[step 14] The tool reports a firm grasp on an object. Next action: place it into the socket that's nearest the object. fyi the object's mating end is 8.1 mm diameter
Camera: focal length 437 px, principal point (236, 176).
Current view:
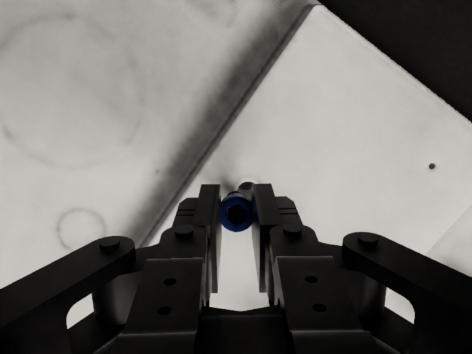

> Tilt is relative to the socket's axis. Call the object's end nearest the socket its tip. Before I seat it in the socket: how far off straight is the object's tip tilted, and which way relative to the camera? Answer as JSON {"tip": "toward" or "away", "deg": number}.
{"tip": "away", "deg": 12}
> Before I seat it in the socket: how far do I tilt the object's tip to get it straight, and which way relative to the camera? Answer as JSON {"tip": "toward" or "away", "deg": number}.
{"tip": "toward", "deg": 12}
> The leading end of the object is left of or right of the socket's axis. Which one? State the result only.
left
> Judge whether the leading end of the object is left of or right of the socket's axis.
left
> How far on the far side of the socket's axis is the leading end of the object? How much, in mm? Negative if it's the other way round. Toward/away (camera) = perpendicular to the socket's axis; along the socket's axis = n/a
+1.3
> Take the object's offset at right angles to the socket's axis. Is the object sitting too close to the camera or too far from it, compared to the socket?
Too far
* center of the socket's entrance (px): (247, 192)
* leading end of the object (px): (235, 200)
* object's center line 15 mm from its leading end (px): (236, 207)
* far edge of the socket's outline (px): (249, 201)
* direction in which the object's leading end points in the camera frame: [-0.02, -0.12, 0.99]
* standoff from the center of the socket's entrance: 4.1 mm
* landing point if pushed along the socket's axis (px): (234, 197)
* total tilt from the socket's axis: 12°
